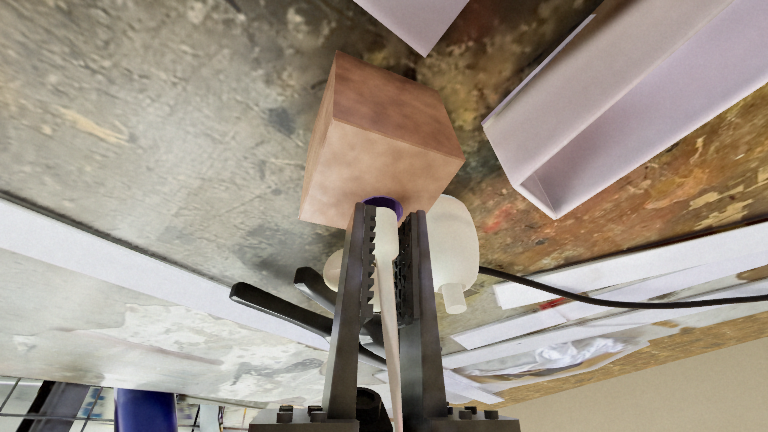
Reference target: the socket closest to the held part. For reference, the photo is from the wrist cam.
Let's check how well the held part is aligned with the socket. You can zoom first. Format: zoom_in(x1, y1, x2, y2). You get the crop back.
zoom_in(260, 150, 470, 360)
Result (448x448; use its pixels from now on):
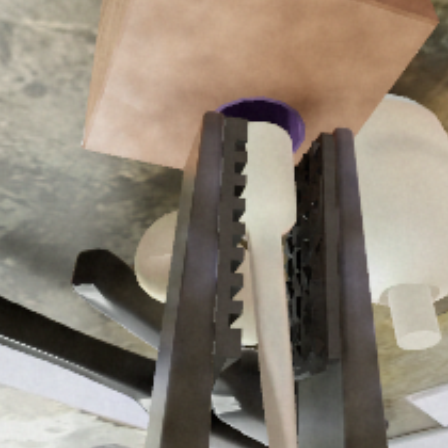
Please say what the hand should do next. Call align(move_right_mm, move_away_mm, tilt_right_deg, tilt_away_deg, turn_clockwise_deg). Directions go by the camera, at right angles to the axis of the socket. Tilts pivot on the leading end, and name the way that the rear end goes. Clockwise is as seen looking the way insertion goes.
align(-0.1, 1.9, 0, 1, 0)
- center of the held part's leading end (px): (255,147)
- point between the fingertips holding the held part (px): (264,152)
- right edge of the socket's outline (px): (301,130)
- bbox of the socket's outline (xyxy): [205, 100, 301, 166]
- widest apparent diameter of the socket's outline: 97 px
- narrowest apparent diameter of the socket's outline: 65 px
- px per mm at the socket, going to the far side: 3.4
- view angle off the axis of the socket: 47 deg
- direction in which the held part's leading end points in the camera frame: [-0.08, -0.72, 0.68]
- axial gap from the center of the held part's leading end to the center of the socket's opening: 5.2 mm
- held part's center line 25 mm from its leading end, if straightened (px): (265,257)
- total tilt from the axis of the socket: 1 deg
